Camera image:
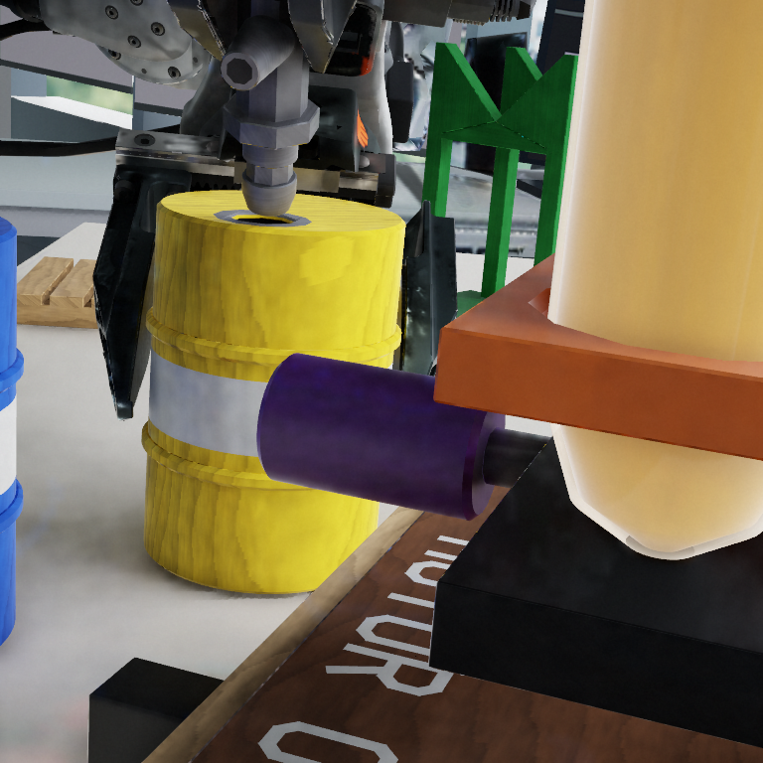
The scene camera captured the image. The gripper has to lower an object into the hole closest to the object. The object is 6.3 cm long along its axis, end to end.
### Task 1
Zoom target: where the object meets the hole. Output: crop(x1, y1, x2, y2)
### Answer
crop(110, 0, 400, 290)
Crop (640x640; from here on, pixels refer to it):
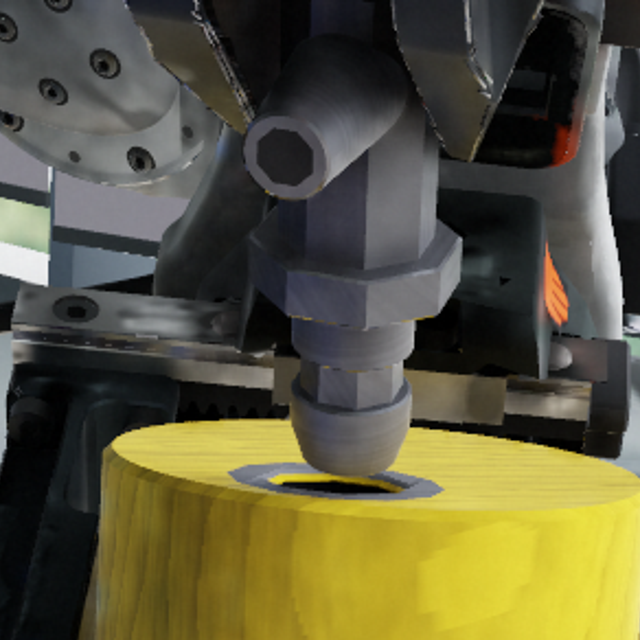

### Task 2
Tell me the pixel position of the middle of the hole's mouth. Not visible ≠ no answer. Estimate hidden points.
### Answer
(336, 481)

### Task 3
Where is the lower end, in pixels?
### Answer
(349, 456)

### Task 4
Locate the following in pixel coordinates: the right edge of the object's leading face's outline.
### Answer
(400, 458)

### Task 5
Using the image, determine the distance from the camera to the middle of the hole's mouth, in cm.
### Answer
29.9 cm

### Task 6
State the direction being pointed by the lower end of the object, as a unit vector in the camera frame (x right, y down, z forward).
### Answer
[-0.08, 0.80, 0.59]

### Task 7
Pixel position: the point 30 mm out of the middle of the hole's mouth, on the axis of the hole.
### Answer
(352, 187)

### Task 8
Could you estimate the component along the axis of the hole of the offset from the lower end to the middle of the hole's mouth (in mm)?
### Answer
4

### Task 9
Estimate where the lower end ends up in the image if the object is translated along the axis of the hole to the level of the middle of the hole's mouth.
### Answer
(346, 495)

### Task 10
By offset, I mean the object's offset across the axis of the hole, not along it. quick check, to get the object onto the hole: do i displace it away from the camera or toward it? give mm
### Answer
away from the camera, 8 mm

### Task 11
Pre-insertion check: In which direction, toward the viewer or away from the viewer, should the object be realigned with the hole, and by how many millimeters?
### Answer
Away from the viewer, 8 mm

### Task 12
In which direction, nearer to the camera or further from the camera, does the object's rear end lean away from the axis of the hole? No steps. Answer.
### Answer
nearer

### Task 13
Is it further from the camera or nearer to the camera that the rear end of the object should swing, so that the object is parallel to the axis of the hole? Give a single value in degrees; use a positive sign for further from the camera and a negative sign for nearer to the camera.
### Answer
+20

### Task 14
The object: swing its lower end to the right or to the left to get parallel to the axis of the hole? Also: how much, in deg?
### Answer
1° left

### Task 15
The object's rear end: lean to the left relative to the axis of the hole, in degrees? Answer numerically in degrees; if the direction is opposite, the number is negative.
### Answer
+1
